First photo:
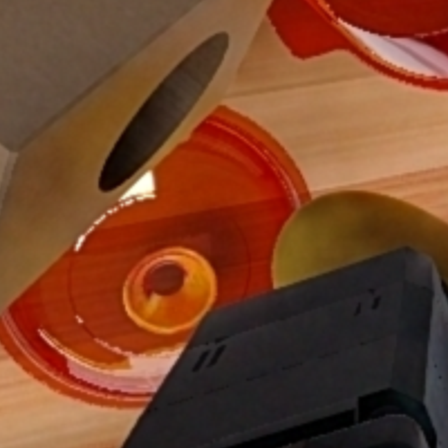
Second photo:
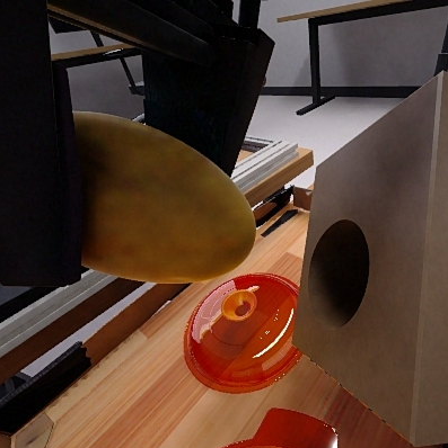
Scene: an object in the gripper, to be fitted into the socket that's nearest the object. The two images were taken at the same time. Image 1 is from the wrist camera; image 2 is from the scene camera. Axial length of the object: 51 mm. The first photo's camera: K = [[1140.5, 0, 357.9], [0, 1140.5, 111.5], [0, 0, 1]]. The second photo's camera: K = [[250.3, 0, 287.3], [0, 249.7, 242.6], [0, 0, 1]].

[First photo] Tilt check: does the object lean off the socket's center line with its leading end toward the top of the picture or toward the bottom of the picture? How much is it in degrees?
4° up

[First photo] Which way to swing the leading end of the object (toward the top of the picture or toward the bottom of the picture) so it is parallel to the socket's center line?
Down

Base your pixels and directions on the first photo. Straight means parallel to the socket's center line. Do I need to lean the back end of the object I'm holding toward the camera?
No.

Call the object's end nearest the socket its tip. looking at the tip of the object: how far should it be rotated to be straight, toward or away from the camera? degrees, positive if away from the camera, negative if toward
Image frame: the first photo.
-10°

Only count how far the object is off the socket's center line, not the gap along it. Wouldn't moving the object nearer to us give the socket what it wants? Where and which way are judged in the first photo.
No

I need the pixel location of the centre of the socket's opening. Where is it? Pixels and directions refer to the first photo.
(164, 113)

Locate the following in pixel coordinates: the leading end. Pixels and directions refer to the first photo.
(293, 216)

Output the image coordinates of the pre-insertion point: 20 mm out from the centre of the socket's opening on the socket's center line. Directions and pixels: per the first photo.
(256, 185)

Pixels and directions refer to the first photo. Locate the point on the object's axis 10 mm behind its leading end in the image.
(337, 256)

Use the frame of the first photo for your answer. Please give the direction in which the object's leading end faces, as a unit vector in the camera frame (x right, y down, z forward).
[-0.73, -0.63, 0.25]

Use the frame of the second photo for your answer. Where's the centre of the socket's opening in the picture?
(332, 271)

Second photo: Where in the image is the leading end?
(251, 246)

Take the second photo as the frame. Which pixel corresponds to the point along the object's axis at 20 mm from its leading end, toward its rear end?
(175, 217)

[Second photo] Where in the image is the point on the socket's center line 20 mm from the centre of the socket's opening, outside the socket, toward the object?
(274, 262)

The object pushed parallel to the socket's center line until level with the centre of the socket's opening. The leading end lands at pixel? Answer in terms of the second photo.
(340, 262)

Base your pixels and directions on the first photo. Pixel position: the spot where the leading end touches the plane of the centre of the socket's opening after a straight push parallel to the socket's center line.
(159, 111)

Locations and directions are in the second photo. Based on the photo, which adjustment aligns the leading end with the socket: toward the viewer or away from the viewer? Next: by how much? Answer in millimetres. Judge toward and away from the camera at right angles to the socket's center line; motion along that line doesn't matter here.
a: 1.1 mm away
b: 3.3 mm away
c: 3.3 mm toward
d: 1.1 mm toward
b

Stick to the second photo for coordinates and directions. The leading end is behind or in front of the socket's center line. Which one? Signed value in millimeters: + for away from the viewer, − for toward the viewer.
-3.3
